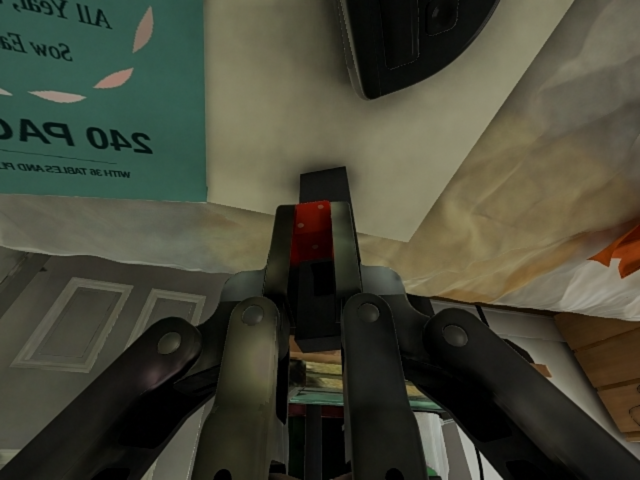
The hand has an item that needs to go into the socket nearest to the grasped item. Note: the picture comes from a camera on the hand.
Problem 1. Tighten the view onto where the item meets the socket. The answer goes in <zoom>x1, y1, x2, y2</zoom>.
<zoom>270, 200, 410, 340</zoom>
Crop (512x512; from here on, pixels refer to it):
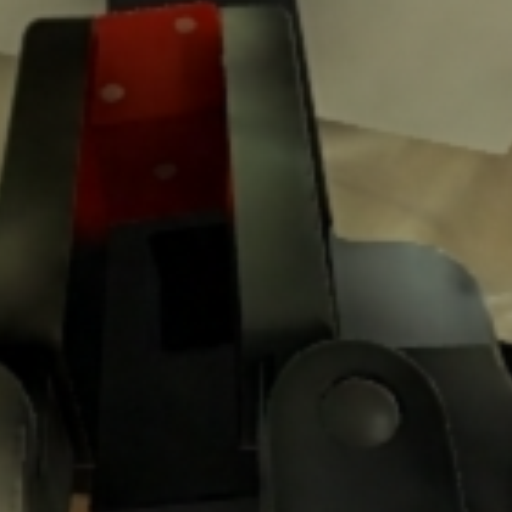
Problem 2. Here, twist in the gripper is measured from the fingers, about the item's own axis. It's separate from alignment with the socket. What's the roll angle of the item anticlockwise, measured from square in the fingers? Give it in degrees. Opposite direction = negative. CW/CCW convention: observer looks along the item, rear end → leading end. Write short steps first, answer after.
Across its leading end, its midline runs from (87, 174) to (229, 154)
Square in the fingers, that would run from (86, 166) to (231, 161)
So it's rolled about 8° anticlockwise
Answer: 8
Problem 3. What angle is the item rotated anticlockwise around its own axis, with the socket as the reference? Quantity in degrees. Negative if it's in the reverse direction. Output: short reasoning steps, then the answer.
Across its leading end, its midline runs from (87, 174) to (229, 154)
Matched to the socket, that would run from (86, 167) to (230, 161)
So it's rolled about 7° anticlockwise
Answer: 7
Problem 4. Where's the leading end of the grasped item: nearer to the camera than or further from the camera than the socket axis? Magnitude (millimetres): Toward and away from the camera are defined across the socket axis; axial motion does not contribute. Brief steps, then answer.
Leading end at (158, 164), socket at (215, 281)
Gap along the axis ≈ 22.1 mm
Pushed straight in, it lands at (194, 275)
Its miss has a component of 12.6 px further from the camera
Scale that way ≈ 6.53 px/mm
Offset = 12.6 / 6.53 = 1.9 mm
Answer: further, 1.9 mm
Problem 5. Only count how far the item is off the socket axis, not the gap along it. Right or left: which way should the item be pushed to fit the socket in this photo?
It should be pushed to the right.
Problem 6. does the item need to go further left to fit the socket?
no
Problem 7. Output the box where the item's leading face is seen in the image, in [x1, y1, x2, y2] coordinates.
[80, 103, 243, 231]
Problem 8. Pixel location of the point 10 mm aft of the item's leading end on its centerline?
(153, 100)
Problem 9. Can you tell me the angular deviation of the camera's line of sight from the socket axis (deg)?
35 degrees
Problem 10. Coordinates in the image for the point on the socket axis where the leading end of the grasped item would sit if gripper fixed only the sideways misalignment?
(182, 170)
